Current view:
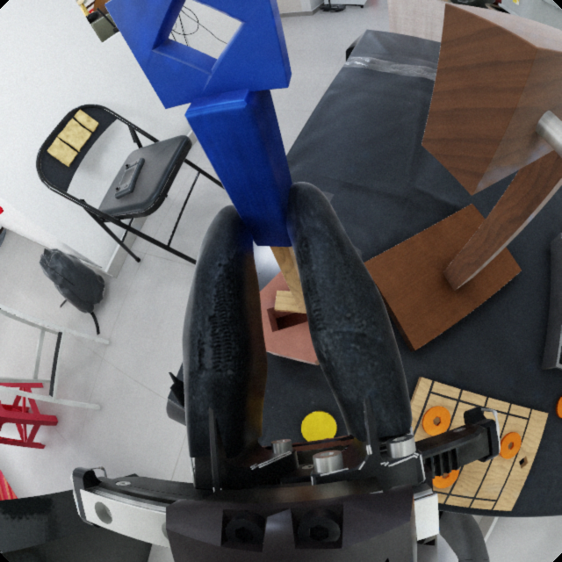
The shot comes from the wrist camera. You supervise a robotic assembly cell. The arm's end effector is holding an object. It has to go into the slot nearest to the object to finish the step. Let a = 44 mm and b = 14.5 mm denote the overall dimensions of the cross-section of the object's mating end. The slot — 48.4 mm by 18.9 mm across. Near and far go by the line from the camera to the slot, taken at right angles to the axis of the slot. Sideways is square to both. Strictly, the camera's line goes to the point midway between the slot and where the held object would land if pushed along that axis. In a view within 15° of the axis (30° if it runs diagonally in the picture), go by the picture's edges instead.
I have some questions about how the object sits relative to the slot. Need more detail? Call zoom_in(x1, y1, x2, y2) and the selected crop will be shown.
zoom_in(170, 150, 420, 400)
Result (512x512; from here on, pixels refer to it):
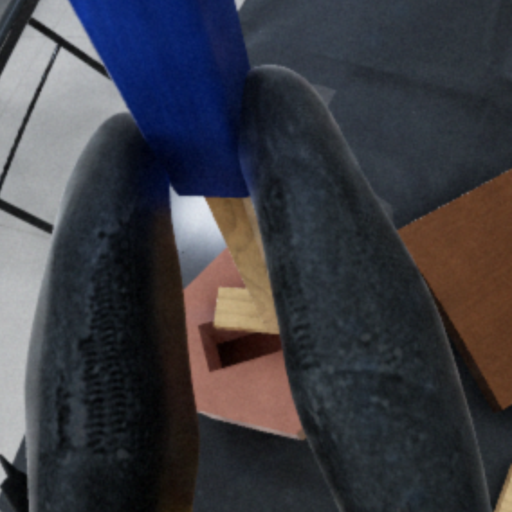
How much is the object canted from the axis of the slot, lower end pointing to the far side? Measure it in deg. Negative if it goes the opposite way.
1
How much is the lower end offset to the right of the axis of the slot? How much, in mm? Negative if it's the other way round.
6.8
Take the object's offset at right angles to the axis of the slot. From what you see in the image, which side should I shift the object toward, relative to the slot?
The left
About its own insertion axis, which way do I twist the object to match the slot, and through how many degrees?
Counterclockwise, through 22 degrees.
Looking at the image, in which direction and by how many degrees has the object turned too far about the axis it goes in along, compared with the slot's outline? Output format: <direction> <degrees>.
clockwise 22
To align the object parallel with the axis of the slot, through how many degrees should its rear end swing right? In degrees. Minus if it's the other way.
-1
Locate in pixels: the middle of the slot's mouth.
(265, 329)
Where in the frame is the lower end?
(278, 314)
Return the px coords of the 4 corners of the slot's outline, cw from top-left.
(197, 325), (319, 287), (335, 333), (209, 372)
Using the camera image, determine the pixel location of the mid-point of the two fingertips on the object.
(193, 100)
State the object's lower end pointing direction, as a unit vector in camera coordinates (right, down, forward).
[0.17, 0.34, 0.92]
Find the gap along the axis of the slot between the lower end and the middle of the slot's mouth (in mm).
7.3
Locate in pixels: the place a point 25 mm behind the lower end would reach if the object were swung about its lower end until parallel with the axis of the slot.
(270, 292)
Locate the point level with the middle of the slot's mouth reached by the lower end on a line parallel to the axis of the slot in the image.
(280, 319)
